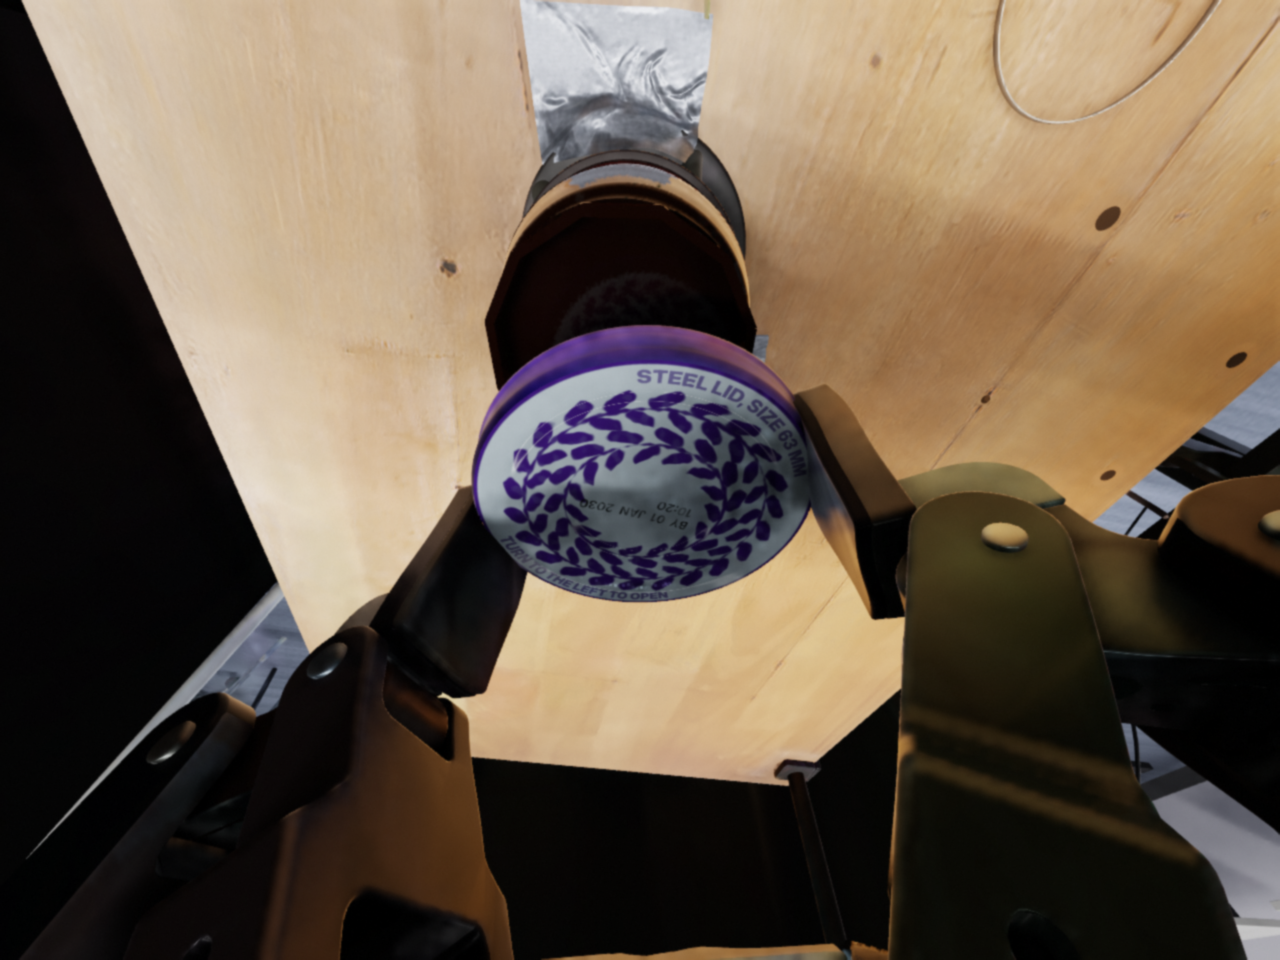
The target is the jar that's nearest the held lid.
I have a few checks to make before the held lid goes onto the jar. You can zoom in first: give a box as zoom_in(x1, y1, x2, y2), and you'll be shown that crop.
zoom_in(290, 50, 870, 630)
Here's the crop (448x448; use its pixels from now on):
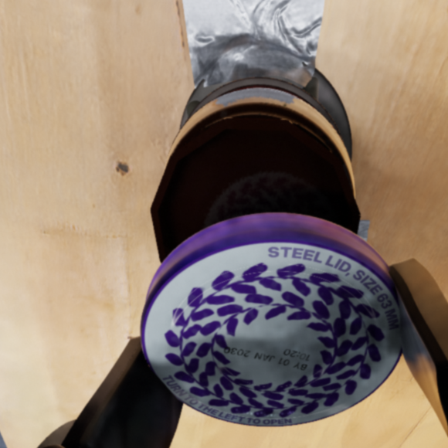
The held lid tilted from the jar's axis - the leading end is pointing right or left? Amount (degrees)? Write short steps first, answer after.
Leading end at (273, 332)
10 mm back along its center line: (274, 360)
If it were straight, that would be at (273, 357)
The difference has a component of 1.2 px right
At about 4.04 px/mm, that's 1.2 / 4.04 = 0.3 mm
Its back end leans asin(0.3 / 10) = 2° that way, so its leading end points left
Answer: left, 2°
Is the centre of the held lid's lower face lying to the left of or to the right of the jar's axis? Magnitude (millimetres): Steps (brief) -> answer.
Leading end at (273, 332), jar at (255, 239)
Gap along the axis ≈ 21.2 mm
Pushed straight on, it lands at (273, 294)
Its miss has a component of 19.1 px right
Scale that way ≈ 3.25 px/mm
Offset = 19.1 / 3.25 = 5.9 mm
Answer: right, 5.9 mm
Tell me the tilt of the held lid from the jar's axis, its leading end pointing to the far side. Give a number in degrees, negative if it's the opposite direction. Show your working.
If it were straight, the held lid would be seen about 36° from end-on
It's seen about 43° from end-on
Its back end leans 43 - 36 = 7° to the far side, so its leading end points to the near side
Answer: -7
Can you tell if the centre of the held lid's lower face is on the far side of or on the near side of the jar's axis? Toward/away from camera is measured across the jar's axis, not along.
far side
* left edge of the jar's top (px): (151, 235)
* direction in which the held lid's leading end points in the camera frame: [-0.02, -0.68, 0.74]
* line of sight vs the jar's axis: 21°
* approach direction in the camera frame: [0.00, -0.59, 0.81]
